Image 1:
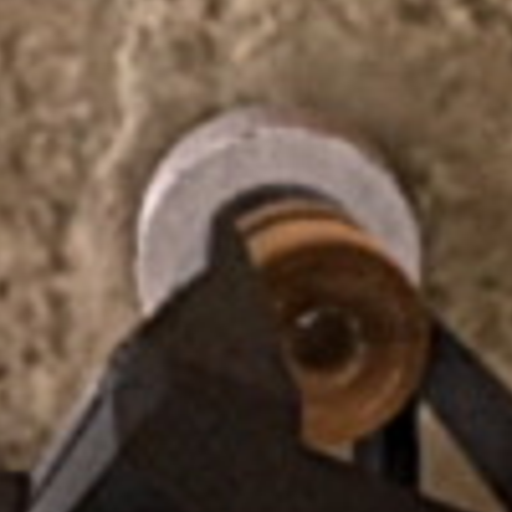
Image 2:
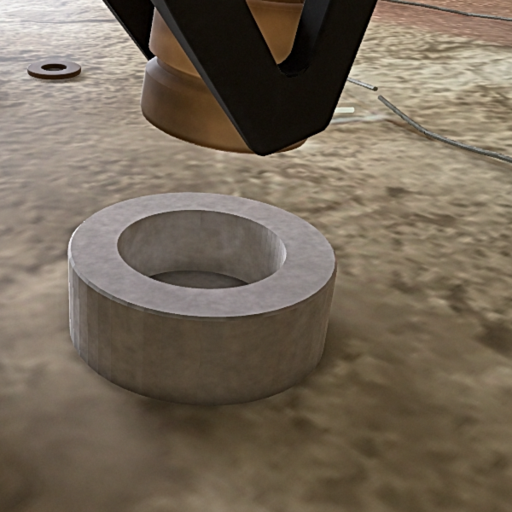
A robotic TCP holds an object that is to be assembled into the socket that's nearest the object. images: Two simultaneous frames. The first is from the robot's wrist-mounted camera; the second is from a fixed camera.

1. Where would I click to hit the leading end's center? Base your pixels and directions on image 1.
[291, 293]

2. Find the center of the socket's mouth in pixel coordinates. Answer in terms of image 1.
[280, 268]

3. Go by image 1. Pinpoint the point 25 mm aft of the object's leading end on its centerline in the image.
[322, 346]

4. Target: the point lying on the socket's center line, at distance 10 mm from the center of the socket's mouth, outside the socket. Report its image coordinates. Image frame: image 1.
[284, 288]

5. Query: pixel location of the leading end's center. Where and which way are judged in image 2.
[223, 123]

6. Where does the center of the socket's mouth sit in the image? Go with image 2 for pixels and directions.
[200, 245]

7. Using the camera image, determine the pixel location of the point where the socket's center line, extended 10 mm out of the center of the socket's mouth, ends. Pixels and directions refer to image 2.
[203, 201]

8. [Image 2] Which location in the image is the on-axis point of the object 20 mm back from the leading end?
[244, 20]

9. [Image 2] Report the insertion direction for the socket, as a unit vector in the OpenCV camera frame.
[0.00, 0.87, 0.50]

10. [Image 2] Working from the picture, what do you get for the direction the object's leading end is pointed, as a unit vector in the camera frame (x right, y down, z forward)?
[-0.13, 0.86, 0.50]

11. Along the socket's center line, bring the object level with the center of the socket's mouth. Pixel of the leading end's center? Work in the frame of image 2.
[214, 236]

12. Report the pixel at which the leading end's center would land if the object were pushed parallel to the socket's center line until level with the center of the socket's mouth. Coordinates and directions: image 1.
[279, 242]

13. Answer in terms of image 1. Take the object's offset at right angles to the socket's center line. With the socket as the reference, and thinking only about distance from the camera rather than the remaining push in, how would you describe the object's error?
Closer to the camera than the target

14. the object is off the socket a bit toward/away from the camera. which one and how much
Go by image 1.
toward, 5 mm

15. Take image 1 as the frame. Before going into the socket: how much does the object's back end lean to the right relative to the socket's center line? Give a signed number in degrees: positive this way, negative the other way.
7

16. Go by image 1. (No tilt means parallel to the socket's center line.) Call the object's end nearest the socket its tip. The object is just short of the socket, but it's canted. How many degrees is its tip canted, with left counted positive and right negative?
+7°

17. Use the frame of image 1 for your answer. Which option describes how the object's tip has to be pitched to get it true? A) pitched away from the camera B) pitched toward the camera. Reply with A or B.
B

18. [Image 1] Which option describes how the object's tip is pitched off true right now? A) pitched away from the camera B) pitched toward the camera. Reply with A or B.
A

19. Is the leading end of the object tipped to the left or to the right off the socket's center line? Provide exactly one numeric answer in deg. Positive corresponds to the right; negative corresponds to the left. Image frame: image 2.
-7

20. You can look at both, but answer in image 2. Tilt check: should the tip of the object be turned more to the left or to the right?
right
